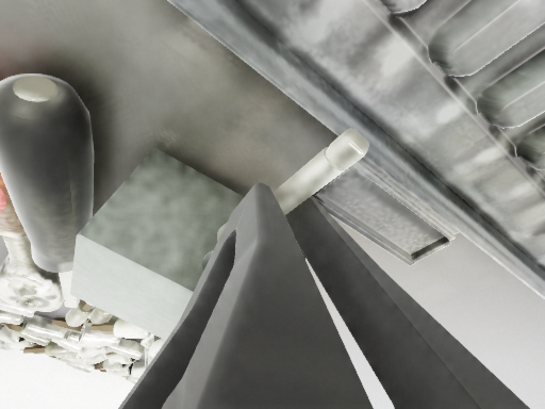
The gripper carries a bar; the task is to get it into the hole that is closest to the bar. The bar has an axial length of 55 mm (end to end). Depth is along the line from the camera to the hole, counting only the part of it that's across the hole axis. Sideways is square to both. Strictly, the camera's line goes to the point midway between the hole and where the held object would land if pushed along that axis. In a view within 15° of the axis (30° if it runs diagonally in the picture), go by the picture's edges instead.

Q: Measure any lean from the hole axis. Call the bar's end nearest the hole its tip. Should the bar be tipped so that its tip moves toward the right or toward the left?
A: Its tip should move toward the right.

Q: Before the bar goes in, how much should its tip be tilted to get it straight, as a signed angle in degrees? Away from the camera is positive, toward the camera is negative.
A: -2°

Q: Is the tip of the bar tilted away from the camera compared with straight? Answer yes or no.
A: yes

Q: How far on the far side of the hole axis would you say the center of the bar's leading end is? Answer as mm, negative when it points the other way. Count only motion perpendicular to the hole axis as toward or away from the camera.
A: 7.9

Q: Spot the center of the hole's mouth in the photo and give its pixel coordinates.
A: (227, 269)

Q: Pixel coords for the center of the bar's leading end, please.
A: (231, 242)

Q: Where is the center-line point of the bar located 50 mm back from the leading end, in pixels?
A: (337, 152)

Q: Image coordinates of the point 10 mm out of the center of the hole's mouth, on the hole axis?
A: (239, 253)

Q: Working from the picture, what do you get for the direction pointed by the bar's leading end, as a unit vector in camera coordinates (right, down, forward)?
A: [-0.54, 0.46, 0.70]

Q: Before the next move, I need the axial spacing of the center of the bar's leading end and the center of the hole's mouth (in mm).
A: 1.7 mm

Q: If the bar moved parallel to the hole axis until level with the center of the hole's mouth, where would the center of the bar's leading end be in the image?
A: (229, 244)

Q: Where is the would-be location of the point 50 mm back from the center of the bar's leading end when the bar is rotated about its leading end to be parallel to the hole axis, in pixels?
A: (311, 126)
